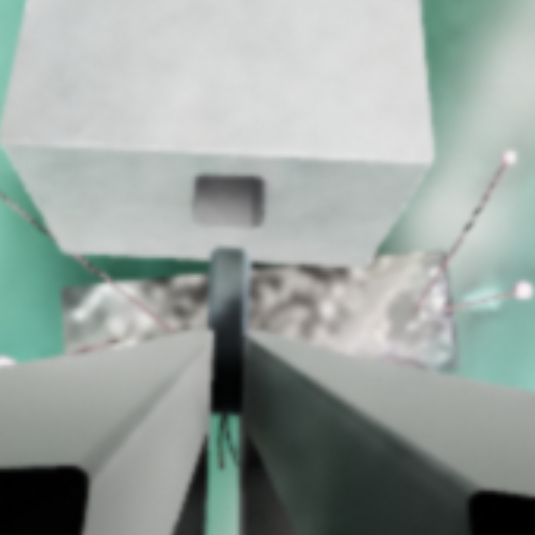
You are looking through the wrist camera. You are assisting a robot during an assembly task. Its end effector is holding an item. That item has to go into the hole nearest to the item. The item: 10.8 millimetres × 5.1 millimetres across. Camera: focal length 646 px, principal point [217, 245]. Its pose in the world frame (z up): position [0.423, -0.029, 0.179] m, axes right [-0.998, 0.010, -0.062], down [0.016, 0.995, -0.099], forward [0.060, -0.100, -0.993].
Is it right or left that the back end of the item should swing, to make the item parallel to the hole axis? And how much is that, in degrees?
1 deg left
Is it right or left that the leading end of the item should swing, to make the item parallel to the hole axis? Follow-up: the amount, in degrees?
1 deg right
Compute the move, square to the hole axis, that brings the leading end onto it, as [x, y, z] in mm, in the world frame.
[0.6, 0.5, -1.8]
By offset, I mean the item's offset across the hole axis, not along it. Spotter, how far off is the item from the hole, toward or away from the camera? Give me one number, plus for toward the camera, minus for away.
+1.9 mm
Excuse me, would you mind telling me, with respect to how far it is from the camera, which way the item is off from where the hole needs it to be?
Too near the camera
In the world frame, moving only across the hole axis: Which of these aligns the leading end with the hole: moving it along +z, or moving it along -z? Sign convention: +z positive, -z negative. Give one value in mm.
-1.8
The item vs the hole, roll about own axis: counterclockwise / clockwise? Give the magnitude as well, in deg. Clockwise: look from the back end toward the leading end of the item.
0 deg
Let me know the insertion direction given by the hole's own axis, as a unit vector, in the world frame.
[-0.04, -0.95, -0.30]
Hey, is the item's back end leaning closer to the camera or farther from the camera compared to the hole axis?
farther
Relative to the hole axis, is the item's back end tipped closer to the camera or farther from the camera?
farther
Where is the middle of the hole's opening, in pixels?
[228, 203]
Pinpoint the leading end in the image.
[230, 247]
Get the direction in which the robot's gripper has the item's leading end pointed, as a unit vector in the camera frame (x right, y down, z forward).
[0.03, -0.99, 0.10]
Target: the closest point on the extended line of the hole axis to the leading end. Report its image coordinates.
[226, 252]
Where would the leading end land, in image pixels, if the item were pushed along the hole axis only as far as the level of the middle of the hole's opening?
[232, 197]
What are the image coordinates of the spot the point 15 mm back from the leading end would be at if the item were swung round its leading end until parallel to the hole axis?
[225, 359]
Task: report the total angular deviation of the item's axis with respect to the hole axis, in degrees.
17
